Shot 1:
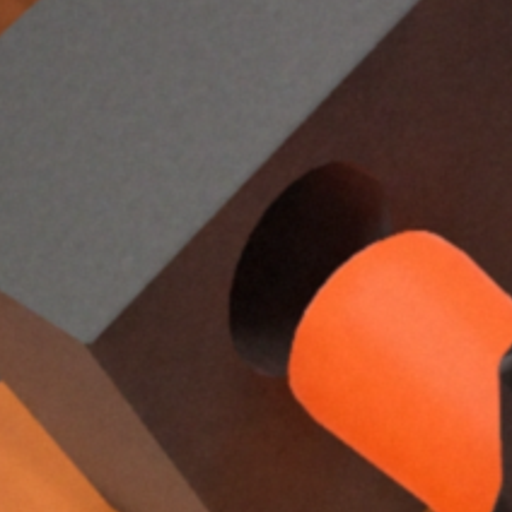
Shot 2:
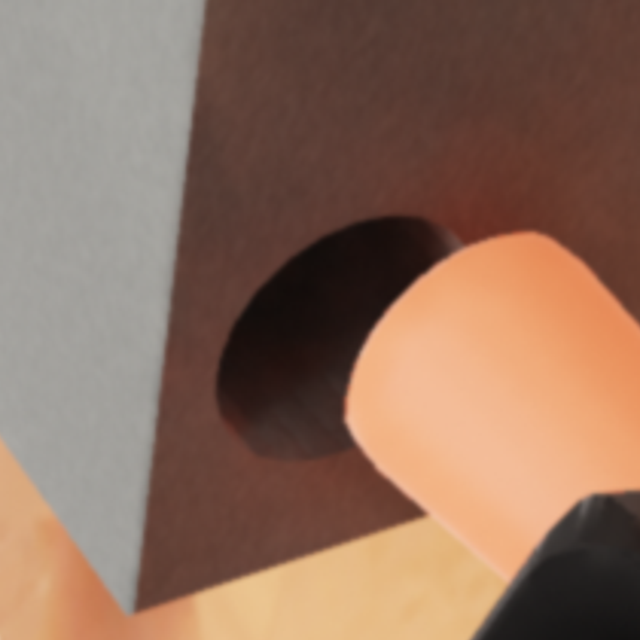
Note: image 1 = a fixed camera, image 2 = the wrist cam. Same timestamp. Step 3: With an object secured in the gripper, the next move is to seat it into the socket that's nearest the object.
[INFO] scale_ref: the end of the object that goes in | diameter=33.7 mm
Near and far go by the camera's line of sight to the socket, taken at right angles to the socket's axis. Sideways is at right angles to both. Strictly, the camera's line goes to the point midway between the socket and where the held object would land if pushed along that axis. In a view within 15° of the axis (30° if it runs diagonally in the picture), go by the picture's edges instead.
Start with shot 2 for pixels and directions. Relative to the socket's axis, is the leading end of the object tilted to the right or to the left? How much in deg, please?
0 deg
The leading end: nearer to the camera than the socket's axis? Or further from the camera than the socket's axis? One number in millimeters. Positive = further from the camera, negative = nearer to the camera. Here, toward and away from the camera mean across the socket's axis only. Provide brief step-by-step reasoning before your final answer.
Shot 2: leading end at x=446, y=329, socket at x=352, y=342
Shot 1: leading end at x=361, y=312, socket at x=314, y=271
Let g be the gap along the axis, d the offset away from shot 2's camera, and s the offset to the right in shot 2
s ≈ 8.9 mm
In shot 2 it looks 6.4 mm out along the axis: 0.77 g + 0.64 d - 0.02 s = 6.4
In shot 1 it looks 2.1 mm across the axis (down is positive): 0.95 d - 0.32 s = 2.1
Solving: g = 4.2 mm, d = 5.2 mm
So: 5.2
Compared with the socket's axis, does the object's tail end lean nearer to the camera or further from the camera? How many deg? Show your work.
If it were straight, the object would be seen about 52° from end-on
It's seen about 64° from end-on
Its tail end leans 64 - 52 = 12° further from the camera, so its leading end points nearer to the camera
So: Further, 12 deg
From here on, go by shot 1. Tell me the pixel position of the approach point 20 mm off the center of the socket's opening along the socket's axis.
x=415, y=325
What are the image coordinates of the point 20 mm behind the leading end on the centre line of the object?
x=451, y=389
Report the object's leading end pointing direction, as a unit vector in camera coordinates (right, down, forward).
[-0.68, -0.60, 0.42]
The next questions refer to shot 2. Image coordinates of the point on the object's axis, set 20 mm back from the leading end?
x=557, y=439
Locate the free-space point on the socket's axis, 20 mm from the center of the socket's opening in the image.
x=447, y=443
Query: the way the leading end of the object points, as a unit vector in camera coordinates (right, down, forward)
[-0.69, -0.63, 0.34]
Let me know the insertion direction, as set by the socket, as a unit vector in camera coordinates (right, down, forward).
[-0.64, -0.56, 0.53]
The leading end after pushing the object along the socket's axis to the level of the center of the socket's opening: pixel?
x=427, y=310
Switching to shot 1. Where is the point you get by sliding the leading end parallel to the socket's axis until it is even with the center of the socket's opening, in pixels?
x=341, y=301
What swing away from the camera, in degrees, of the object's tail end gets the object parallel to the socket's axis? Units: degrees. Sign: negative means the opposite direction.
-4
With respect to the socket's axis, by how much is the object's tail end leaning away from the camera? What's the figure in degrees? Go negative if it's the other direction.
4
